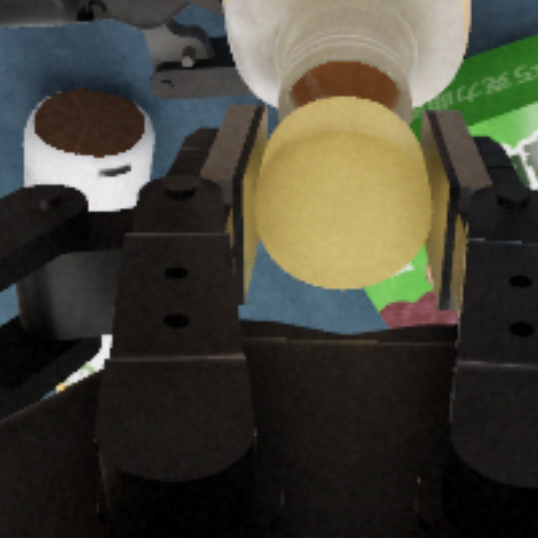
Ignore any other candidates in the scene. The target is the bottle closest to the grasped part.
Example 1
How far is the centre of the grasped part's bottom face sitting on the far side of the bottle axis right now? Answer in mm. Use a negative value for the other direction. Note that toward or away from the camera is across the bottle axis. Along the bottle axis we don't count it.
+9
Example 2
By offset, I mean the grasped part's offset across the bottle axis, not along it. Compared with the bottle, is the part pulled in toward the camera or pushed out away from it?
Pushed out
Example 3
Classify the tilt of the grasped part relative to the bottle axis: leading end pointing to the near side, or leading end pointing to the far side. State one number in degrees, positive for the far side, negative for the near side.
+14
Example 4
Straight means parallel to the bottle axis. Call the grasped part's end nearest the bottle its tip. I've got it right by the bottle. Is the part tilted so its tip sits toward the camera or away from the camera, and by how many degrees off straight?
Tip away from the camera, 14°
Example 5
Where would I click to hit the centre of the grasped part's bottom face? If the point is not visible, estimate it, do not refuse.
(343, 173)
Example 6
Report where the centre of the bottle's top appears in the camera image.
(344, 112)
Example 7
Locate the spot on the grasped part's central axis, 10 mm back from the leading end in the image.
(343, 195)
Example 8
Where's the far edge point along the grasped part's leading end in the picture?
(342, 244)
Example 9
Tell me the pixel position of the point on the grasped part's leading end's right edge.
(424, 173)
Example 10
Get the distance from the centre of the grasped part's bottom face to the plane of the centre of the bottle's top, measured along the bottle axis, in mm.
7
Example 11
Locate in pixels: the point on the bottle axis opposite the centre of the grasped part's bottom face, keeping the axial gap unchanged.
(344, 135)
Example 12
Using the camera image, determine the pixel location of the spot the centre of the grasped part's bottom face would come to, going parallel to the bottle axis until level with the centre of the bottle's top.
(343, 150)
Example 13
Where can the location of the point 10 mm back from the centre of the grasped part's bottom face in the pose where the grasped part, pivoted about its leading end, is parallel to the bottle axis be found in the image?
(342, 207)
